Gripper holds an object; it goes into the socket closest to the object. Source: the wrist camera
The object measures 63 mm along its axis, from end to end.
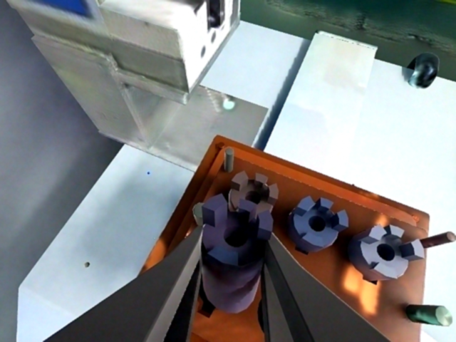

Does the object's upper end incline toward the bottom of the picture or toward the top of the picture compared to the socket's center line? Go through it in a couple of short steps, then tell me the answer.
Lower end at (230, 285)
50 mm back along its center line: (233, 237)
If it were straight, that would be at (233, 280)
The difference has a component of 43.9 px toward the top of the picture
At about 2.61 px/mm, that's 43.9 / 2.61 = 16.8 mm
Its upper end leans asin(16.8 / 50) = 20° that way, so its lower end points toward the bottom of the picture
Final answer: Up
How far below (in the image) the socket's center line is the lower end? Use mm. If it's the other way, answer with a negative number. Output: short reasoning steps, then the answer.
Lower end at (230, 285), socket at (215, 285)
Gap along the axis ≈ 10.6 mm
Pushed straight in, it lands at (229, 286)
Its miss has a component of 0.9 px toward the bottom of the picture
Scale that way ≈ 1.85 px/mm
Offset = 0.9 / 1.85 = 0.5 mm
Final answer: 0.5
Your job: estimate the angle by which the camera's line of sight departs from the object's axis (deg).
22
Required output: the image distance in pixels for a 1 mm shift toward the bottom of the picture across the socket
1.8
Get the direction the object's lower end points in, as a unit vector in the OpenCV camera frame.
[-0.02, 0.72, 0.69]
